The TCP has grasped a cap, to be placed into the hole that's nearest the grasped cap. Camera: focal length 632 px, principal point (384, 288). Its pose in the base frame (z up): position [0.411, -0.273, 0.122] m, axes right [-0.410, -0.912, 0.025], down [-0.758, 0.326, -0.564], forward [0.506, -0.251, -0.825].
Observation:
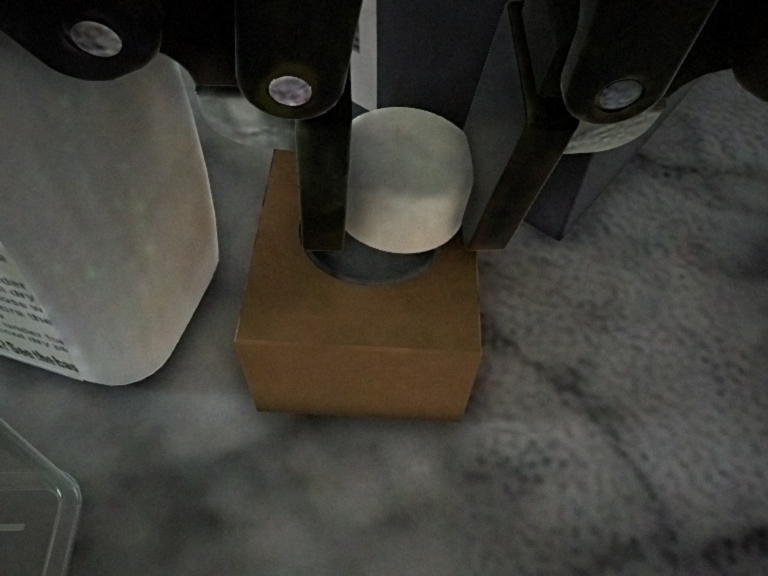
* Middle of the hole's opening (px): (372, 228)
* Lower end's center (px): (397, 204)
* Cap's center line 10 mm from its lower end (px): (405, 165)
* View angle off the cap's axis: 43 deg
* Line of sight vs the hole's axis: 40 deg
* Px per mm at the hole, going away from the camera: 4.0
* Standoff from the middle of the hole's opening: 4.6 mm
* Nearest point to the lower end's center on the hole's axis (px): (373, 212)
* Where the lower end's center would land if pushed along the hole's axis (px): (396, 220)

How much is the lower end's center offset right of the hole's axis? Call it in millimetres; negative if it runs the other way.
+4.6

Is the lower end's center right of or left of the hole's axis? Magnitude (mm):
4.6 mm right

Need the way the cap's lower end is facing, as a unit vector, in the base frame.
[0.02, 0.08, -1.00]

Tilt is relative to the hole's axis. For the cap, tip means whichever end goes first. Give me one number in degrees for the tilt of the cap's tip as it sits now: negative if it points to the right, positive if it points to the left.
+5°

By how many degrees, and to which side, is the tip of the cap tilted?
5° to the left

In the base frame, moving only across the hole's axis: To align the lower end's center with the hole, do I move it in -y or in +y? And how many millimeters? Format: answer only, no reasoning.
5.1 mm +y

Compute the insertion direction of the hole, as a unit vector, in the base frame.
[0.00, 0.00, -1.00]

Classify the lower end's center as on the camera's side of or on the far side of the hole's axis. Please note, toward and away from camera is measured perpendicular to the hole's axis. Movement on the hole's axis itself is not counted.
Far side

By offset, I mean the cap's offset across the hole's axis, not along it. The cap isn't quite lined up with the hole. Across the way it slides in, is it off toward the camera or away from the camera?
away
